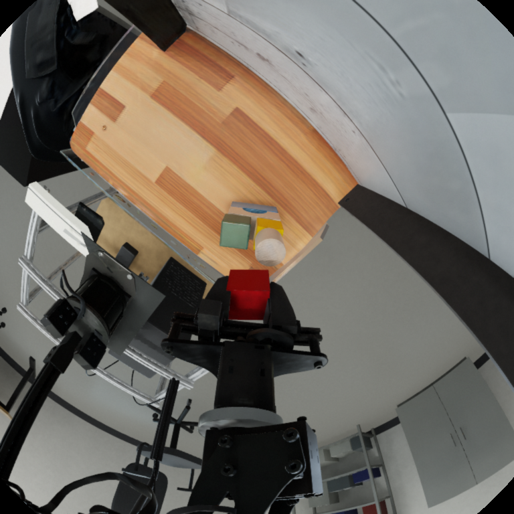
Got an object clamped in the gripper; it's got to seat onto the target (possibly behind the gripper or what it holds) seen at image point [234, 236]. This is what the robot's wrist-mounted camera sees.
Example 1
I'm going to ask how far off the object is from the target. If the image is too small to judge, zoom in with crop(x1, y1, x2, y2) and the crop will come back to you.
crop(170, 190, 300, 320)
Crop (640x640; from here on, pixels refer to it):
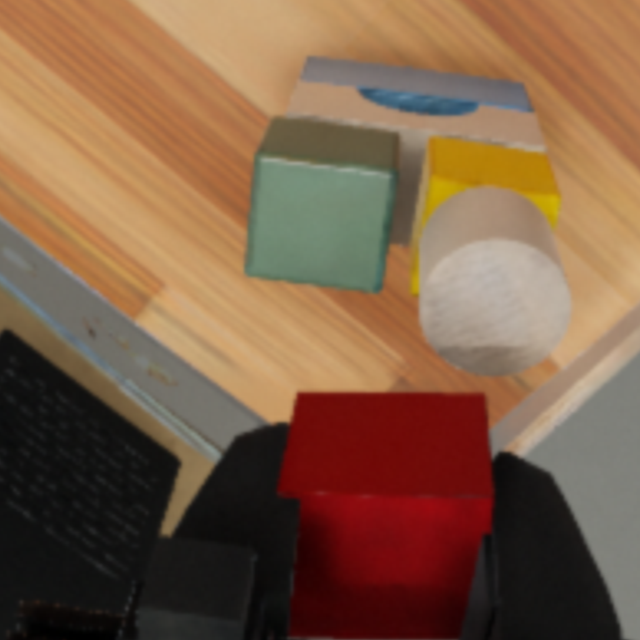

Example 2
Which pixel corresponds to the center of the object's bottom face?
(391, 464)

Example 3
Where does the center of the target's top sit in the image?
(319, 226)

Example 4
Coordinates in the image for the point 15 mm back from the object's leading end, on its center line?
(388, 517)

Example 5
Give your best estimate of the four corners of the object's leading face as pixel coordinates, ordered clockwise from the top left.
(296, 390), (485, 392), (480, 532), (304, 529)

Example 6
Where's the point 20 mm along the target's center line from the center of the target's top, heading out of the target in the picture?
(311, 265)

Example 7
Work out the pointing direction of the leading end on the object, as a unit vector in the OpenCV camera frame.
[0.00, -0.46, 0.89]

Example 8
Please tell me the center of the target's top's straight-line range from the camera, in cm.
24.1 cm

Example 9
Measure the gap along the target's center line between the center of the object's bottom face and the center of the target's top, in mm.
61.7

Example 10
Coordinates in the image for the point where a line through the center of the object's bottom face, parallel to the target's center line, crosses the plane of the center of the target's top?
(396, 304)

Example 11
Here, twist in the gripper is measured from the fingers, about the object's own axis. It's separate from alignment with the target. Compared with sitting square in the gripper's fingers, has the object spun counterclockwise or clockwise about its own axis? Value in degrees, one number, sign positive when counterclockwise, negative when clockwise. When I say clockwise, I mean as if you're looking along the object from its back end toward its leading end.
7.6

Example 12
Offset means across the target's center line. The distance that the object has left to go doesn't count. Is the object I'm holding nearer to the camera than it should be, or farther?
It's farther than it should be.

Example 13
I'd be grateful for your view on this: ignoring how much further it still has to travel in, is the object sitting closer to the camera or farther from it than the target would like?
farther

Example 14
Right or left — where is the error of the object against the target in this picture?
Right

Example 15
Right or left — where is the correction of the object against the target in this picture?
Left

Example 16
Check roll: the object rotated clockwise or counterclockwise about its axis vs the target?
Counterclockwise

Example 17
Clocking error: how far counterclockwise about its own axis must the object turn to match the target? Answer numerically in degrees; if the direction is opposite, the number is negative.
-7.7
